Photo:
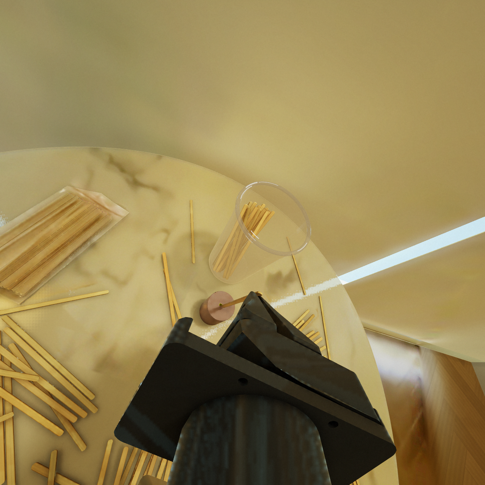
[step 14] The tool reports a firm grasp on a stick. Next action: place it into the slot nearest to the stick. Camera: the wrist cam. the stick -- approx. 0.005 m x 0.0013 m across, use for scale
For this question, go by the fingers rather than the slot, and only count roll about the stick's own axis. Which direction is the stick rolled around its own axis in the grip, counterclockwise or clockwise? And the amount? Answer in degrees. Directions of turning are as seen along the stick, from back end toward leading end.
Hard to tell from this view: probably between 53° clockwise and 15° counterclockwise. I'd look again from closer, or from another side.

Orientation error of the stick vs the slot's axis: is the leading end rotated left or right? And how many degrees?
right, 5°

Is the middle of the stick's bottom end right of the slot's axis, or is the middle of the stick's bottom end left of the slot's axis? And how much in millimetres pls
right, 0.7 mm

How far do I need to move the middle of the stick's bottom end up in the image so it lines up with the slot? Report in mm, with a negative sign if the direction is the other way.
1.8

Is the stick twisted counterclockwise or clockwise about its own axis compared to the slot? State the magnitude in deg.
Hard to tell from this view: probably between 51° clockwise and 17° counterclockwise. A closer look or another angle would help.

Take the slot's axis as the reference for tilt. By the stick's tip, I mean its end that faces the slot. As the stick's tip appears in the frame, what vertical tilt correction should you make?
Tip tilted down

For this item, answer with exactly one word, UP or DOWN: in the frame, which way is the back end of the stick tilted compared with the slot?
DOWN
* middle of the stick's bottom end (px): [222, 306]
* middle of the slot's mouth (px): [221, 305]
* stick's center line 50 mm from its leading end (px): [232, 303]
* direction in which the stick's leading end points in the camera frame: [-0.32, 0.36, 0.87]
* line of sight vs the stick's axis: 14°

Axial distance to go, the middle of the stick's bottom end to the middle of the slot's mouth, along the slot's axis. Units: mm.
Hard to tell at this size: probably 0 to 23 mm. A closer look would settle it.
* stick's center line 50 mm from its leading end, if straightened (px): [236, 298]
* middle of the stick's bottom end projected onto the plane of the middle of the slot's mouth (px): [222, 306]
